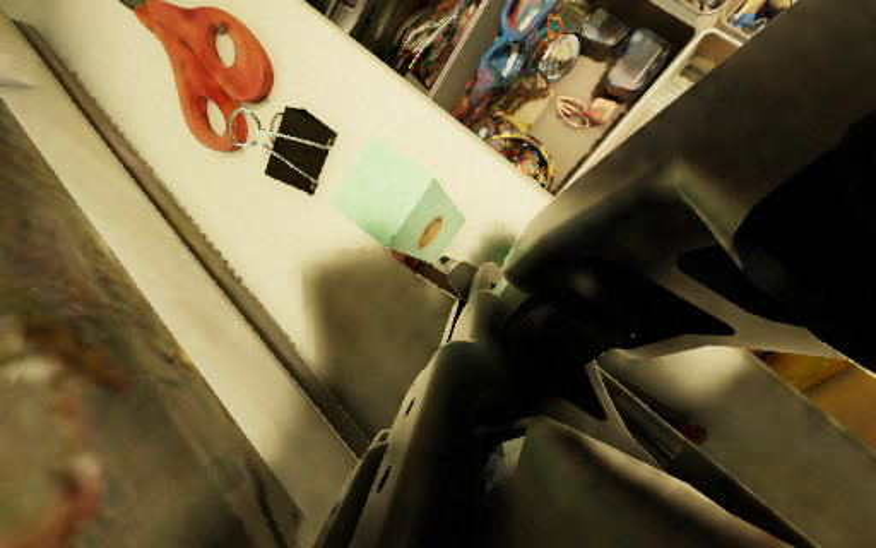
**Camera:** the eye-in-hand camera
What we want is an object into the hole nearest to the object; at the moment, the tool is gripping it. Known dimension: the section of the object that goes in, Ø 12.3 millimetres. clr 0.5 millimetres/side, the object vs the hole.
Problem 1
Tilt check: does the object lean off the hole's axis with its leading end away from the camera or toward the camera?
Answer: away
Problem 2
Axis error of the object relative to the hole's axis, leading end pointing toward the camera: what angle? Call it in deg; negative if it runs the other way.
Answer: -10.0
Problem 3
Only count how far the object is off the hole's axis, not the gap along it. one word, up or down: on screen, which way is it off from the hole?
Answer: down
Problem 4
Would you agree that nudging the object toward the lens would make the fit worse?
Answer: Yes
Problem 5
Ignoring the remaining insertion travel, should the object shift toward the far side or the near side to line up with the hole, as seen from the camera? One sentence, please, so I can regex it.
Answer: It should shift toward the far side.
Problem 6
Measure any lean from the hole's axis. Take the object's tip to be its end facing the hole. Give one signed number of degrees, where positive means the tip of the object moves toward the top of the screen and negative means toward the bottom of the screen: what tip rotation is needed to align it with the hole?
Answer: -4.2
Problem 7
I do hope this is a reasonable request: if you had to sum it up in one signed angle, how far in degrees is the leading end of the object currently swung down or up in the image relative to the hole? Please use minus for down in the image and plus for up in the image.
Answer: +4.2°
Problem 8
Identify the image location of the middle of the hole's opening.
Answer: [430, 232]
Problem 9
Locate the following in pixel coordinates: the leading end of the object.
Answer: [441, 257]
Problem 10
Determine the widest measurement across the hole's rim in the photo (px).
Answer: 35 px
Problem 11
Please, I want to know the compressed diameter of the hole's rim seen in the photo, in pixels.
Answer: 12 px
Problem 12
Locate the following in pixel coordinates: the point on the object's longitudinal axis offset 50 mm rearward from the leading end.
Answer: [554, 354]
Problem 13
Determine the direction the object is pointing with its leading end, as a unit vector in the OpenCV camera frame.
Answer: [-0.68, -0.61, 0.40]
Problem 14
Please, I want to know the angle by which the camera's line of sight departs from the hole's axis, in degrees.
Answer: 70.6°
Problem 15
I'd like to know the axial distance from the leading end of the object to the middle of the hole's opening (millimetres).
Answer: 10.9 mm
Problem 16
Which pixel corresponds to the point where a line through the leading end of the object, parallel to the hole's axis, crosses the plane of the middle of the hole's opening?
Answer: [419, 241]
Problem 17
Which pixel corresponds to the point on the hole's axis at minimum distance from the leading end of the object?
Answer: [452, 248]
